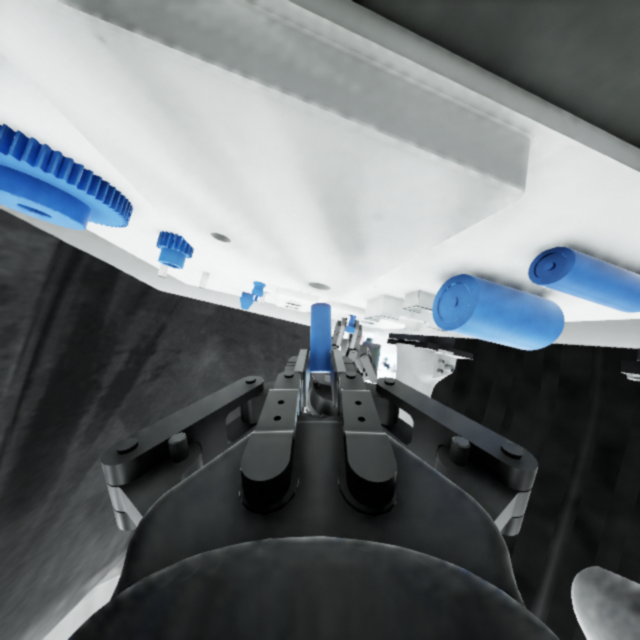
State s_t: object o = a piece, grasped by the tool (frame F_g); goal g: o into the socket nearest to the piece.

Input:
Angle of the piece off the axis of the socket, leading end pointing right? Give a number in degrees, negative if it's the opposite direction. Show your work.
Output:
Leading end at (320, 306)
50 mm back along its center line: (320, 371)
If it were straight, that would be at (307, 370)
The difference has a component of 12.5 px right
At about 1.36 px/mm, that's 12.5 / 1.36 = 9.2 mm
Its tail end leans asin(9.2 / 50) = 11° that way, so its leading end points left
Answer: -11
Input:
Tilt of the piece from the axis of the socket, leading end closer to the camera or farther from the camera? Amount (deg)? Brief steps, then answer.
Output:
If it were straight, the piece would be seen about 81° from end-on
It's seen about 69° from end-on
Its tail end leans 81 - 69 = 12° closer to the camera, so its leading end points farther from the camera
Answer: 12° farther
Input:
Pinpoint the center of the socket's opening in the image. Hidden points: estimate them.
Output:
(319, 286)
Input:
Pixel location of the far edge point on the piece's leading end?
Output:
(320, 309)
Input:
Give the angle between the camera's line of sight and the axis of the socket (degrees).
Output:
76
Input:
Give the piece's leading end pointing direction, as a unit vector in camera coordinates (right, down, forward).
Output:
[0.00, -0.95, 0.30]
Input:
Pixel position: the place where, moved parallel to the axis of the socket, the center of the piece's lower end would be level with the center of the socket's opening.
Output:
(323, 291)
